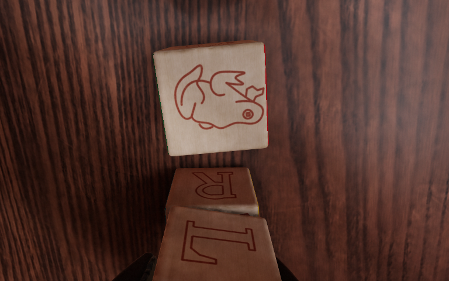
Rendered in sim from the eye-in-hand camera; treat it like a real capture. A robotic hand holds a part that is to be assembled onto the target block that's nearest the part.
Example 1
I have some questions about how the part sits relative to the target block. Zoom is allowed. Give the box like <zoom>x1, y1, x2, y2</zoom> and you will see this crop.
<zoom>120, 121, 280, 281</zoom>
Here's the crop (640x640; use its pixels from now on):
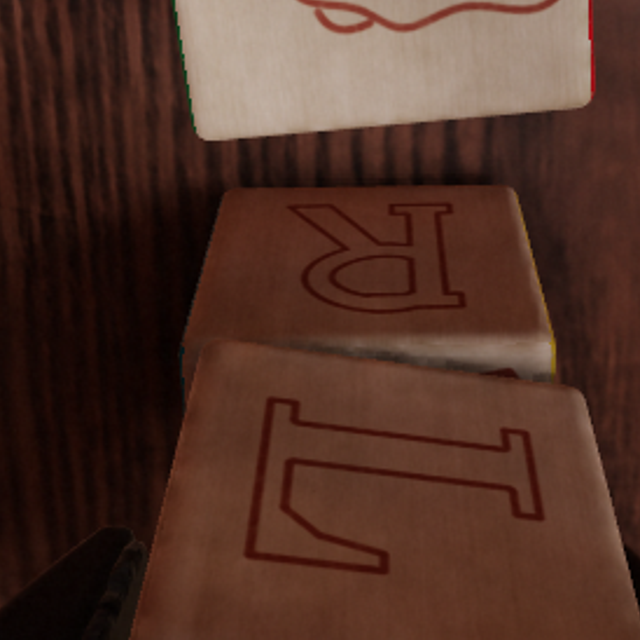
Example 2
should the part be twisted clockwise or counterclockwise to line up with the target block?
counterclockwise
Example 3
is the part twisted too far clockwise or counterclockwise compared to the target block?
clockwise
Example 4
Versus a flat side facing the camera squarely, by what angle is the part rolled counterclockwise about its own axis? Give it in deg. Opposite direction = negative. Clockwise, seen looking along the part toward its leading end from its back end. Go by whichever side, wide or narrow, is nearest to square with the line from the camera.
-8
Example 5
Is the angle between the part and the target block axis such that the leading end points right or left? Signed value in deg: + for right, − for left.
0
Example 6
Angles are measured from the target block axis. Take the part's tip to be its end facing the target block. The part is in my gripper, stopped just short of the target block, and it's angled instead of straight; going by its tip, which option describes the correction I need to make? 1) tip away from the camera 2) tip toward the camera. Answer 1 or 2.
1
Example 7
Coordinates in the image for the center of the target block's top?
(369,503)
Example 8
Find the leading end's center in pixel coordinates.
(366,508)
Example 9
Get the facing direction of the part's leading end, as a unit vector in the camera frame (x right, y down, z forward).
[-0.03, -0.36, 0.93]
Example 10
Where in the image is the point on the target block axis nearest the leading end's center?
(369,507)
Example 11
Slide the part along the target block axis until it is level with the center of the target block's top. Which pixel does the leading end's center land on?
(367,504)
